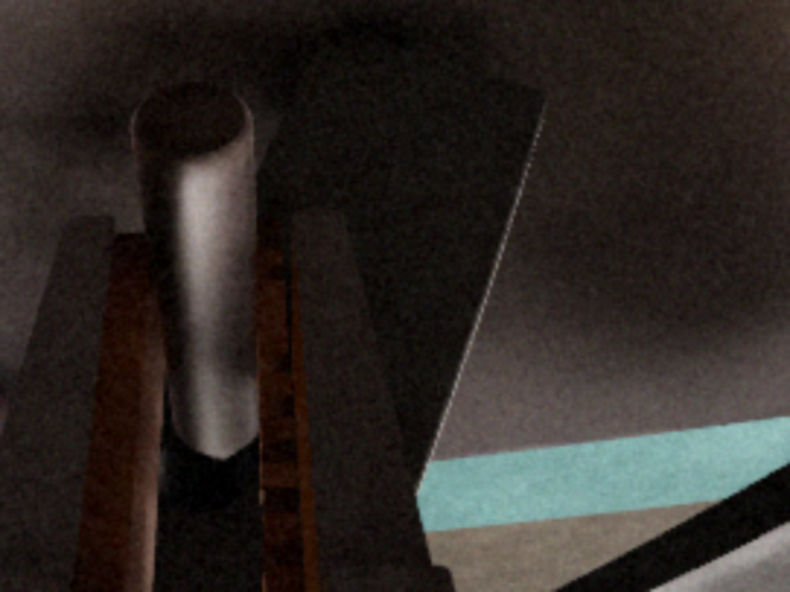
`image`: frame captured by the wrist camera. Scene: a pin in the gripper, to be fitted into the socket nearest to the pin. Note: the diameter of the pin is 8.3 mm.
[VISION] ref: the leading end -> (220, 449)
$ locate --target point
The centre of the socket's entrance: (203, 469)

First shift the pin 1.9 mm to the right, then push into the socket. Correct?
Not yet. That move goes the wrong way. Tilt the pin's back end 7° toward the viewer, pivoting on its leading end. Shift the pin 1.9 mm to the left. Then push it straight in.

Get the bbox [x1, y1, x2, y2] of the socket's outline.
[157, 427, 249, 512]

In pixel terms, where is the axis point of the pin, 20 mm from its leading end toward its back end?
(209, 326)

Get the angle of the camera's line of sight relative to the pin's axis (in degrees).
31

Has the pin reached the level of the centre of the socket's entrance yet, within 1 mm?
No

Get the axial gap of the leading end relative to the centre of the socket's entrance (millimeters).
4.8

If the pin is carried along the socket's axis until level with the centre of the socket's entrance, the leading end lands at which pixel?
(221, 468)

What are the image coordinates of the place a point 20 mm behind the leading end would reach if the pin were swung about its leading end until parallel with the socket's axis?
(214, 350)
